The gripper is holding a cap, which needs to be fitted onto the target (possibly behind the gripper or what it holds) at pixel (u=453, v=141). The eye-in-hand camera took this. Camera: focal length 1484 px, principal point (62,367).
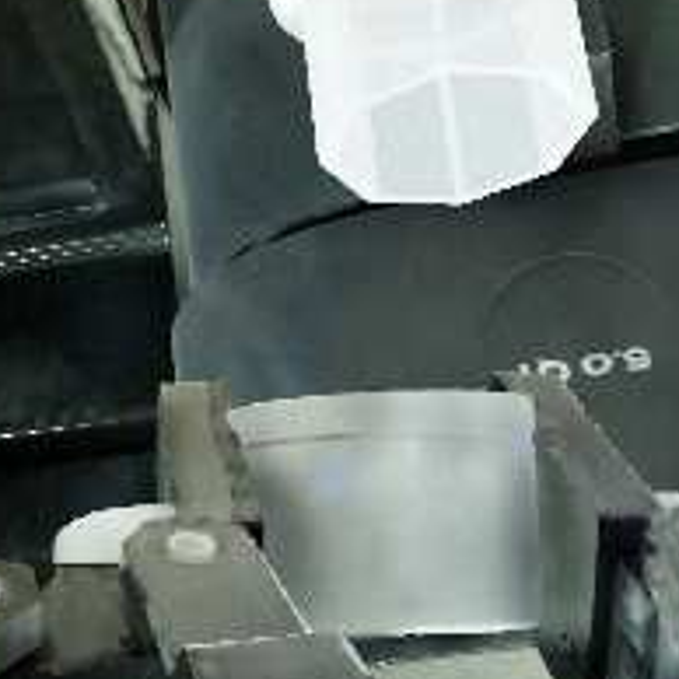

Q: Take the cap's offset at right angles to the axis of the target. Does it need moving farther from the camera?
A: No.
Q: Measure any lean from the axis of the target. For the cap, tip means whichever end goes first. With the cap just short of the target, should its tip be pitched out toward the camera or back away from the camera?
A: Back away from the camera
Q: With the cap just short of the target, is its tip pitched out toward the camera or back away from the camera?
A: Out toward the camera
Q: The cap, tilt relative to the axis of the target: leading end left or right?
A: right
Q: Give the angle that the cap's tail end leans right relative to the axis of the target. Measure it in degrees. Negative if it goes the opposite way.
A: -4
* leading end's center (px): (374,406)
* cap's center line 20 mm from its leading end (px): (387,598)
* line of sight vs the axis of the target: 59°
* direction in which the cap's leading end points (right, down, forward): [-0.03, -0.99, 0.16]
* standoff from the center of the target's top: 20 mm
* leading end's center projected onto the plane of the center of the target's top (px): (353,243)
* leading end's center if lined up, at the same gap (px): (483,320)
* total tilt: 15°
